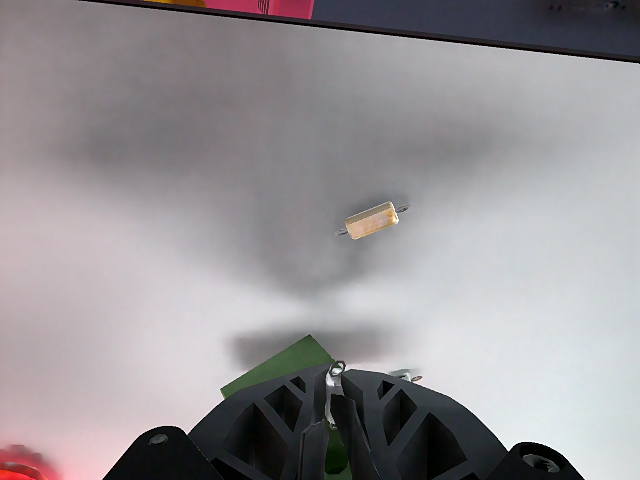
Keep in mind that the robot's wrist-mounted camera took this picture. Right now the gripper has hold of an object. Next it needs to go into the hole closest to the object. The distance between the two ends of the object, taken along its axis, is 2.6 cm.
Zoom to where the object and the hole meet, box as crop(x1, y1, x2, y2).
crop(260, 320, 420, 480)
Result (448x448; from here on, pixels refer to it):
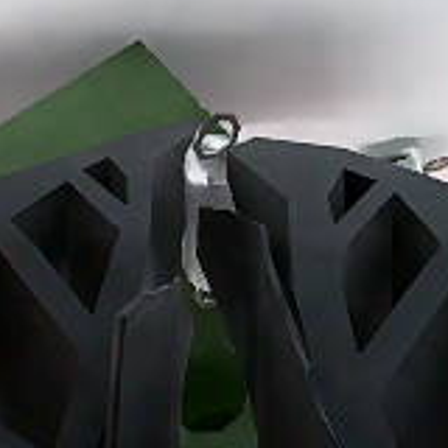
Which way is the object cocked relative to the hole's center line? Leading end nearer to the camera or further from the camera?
nearer
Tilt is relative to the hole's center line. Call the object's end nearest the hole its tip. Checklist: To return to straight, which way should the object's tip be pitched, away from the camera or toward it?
The tip should be pitched 11° away from the camera.
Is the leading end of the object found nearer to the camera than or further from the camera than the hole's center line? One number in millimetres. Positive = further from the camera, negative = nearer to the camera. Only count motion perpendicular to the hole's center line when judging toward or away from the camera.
7
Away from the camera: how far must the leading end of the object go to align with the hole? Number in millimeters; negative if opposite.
-7
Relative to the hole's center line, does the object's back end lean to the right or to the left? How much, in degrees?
right, 8°
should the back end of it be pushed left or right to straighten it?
left
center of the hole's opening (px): (204, 385)
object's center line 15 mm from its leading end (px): (216, 200)
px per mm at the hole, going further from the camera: 9.6
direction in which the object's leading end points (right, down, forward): [0.02, 0.93, 0.36]
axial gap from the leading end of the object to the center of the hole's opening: 2 mm
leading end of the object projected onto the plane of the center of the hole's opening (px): (218, 316)
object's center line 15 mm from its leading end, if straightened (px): (202, 226)
